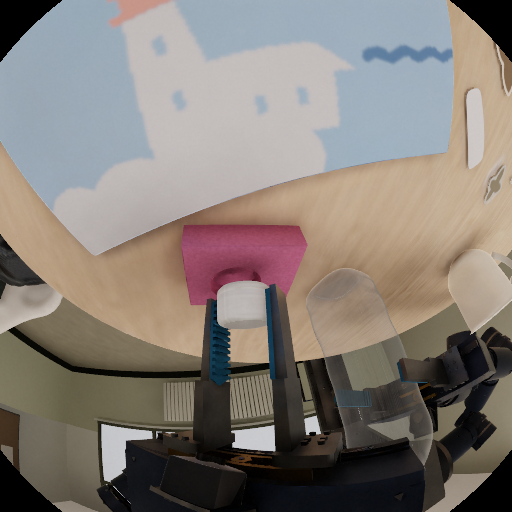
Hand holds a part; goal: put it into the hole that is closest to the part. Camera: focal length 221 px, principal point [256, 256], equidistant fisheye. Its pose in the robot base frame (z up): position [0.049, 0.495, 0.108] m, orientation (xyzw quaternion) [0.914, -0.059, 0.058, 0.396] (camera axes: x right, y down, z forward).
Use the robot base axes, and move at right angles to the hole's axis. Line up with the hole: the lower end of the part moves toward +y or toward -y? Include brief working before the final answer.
Move to the right ≈ -4.9 mm, along [1.00, -0.04, 0.00]
Move away from the viewer ≈ 10.3 mm, along [-0.04, -1.00, 0.00]
y: -4.9 × -0.04 + 10.3 × -1.0 = -10.1 mm
Answer: -y
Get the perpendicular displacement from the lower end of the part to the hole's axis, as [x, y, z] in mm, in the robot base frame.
[-5.3, -10.1, 0.0]
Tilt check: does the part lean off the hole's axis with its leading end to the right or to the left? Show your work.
Leading end at [244, 289]
20 mm back along its center line: [246, 322]
If it were straight, that would be at [248, 318]
The difference has a component of 2.8 px to the left
At about 1.77 px/mm, that's 2.8 / 1.77 = 1.6 mm
Its rear end leans asin(1.6 / 20) = 5° that way, so its leading end points to the right
Answer: right
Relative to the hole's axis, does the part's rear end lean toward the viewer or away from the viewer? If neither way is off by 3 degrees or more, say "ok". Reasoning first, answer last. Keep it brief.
If it were straight, the part would be seen about 55° from end-on
It's seen about 70° from end-on
Its rear end leans 70 - 55 = 15° away from the viewer, so its leading end points toward the viewer
Answer: away
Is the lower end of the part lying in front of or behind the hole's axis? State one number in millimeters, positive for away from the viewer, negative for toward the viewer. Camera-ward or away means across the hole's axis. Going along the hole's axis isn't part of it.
-10.3
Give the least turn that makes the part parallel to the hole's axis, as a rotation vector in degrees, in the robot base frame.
[-14, 5, 0]
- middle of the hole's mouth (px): [235, 284]
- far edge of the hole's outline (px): [237, 298]
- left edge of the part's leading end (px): [218, 291]
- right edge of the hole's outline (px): [261, 280]
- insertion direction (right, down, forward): [-0.15, -0.72, 0.68]
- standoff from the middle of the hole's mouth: 12.5 mm
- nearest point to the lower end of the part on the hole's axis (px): [237, 299]
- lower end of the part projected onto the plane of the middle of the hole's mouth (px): [241, 273]
